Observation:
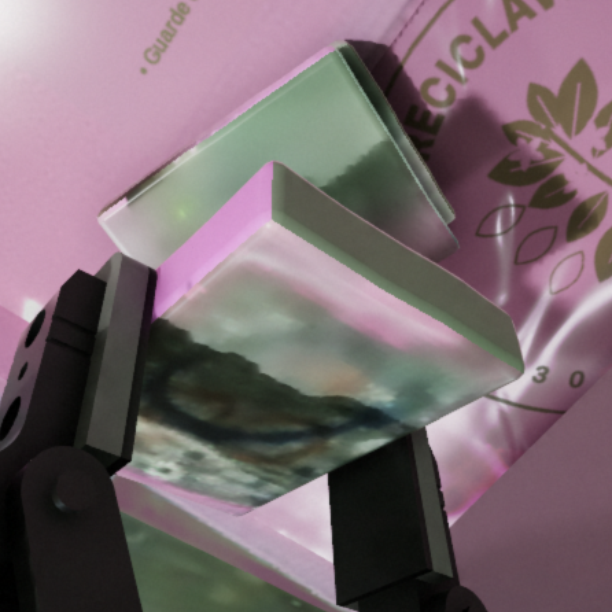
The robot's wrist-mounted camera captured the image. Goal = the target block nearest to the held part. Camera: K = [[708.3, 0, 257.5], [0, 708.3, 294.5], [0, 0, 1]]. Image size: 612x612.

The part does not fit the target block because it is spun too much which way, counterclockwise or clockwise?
counterclockwise

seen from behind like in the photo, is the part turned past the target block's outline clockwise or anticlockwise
anticlockwise

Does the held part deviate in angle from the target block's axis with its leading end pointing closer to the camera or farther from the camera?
Closer

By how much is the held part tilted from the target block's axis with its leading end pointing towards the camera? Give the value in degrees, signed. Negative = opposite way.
+28

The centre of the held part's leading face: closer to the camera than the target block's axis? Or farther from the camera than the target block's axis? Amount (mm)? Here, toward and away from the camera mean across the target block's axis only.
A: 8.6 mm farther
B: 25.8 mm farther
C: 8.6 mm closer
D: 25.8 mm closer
A

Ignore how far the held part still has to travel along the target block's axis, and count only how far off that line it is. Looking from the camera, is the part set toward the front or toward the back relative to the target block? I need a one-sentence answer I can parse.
It is set toward the back.
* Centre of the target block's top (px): (278, 234)
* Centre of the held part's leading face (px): (252, 350)
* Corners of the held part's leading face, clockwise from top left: (32, 383), (271, 149), (517, 311), (242, 465)
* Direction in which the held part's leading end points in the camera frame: [0.04, -0.76, 0.64]
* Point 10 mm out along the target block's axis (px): (279, 247)
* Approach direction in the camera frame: [0.00, -0.38, 0.92]
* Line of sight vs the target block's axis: 18°
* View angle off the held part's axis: 54°
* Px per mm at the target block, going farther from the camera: 3.8
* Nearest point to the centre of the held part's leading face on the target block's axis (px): (284, 309)
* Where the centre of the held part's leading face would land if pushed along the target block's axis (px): (254, 267)
